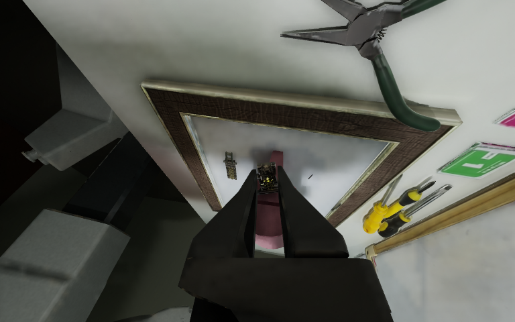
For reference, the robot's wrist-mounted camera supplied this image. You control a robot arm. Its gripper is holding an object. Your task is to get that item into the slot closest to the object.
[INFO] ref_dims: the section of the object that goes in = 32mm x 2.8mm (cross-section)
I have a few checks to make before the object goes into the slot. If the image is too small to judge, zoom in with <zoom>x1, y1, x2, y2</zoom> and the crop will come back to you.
<zoom>230, 130, 330, 230</zoom>
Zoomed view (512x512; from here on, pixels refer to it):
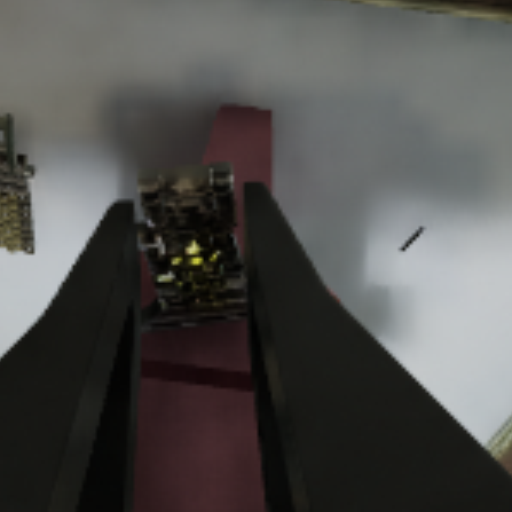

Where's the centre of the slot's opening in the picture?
(205, 376)

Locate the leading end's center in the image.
(214, 318)

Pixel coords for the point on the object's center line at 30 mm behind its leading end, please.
(176, 209)

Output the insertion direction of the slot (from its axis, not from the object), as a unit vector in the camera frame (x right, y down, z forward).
[0.09, 0.60, 0.79]

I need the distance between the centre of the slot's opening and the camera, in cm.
17.2 cm

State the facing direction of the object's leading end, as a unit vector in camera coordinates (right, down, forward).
[0.24, 0.66, 0.71]

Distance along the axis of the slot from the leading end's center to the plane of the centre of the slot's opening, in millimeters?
11.5 mm

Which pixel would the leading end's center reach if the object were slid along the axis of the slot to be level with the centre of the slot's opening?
(216, 348)

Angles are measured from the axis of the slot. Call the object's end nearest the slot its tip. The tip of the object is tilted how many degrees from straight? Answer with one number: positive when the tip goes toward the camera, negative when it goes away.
+6°

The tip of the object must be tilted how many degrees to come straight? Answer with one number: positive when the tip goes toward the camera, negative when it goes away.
-6°

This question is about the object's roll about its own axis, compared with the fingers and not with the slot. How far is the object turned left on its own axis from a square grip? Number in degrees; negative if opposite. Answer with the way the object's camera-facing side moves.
-1

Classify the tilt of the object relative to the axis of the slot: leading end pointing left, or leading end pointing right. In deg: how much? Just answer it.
Right, 9°

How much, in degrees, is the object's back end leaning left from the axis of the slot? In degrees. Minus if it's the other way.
9

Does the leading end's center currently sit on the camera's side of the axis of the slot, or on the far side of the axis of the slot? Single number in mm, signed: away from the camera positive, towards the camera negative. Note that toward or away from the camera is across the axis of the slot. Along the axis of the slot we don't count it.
5.2

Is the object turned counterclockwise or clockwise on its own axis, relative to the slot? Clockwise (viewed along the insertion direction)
Counterclockwise

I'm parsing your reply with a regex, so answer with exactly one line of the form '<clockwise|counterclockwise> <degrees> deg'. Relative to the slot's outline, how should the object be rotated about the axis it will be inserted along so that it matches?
clockwise 11 deg

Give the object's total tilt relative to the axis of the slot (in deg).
11°
